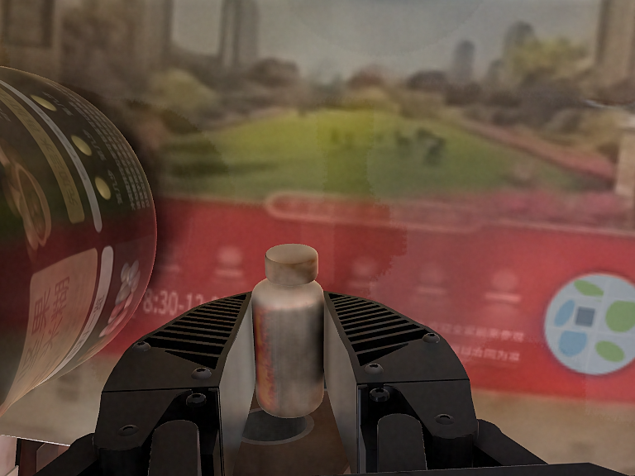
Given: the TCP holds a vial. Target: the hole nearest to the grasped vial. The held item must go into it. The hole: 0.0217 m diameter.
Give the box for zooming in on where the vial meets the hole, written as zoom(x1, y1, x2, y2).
zoom(150, 160, 430, 440)
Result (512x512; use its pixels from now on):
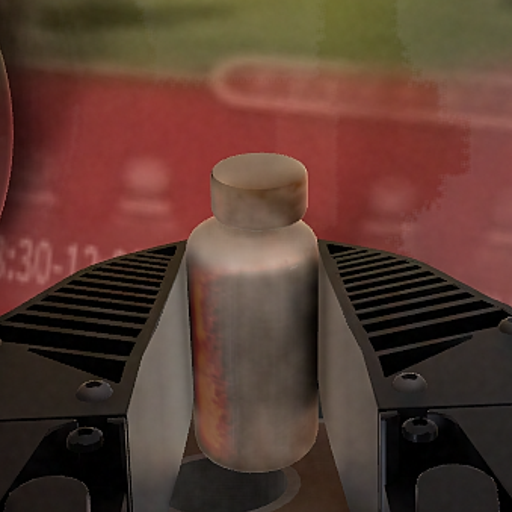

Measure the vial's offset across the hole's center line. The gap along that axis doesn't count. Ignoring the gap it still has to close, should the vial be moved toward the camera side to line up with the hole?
Yes

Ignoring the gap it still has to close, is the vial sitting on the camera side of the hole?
No

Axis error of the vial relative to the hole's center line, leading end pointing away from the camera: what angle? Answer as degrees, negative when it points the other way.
14

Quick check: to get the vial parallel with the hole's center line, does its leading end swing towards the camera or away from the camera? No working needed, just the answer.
Towards

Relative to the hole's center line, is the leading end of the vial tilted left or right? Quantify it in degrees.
0°

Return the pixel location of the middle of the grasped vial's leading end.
[256, 437]

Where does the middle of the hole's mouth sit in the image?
[221, 483]

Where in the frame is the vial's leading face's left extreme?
[195, 440]

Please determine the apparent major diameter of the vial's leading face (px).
121

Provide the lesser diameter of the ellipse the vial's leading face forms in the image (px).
75

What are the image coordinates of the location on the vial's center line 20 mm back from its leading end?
[254, 334]

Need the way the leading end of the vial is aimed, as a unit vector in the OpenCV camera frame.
[0.00, 0.93, 0.37]

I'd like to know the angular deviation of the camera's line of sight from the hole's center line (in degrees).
65

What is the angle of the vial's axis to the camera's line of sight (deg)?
53

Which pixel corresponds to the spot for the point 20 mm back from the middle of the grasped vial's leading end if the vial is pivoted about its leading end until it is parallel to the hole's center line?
[254, 322]

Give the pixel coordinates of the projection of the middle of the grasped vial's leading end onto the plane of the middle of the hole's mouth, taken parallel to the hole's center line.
[257, 469]

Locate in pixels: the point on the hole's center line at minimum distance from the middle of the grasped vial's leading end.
[221, 451]
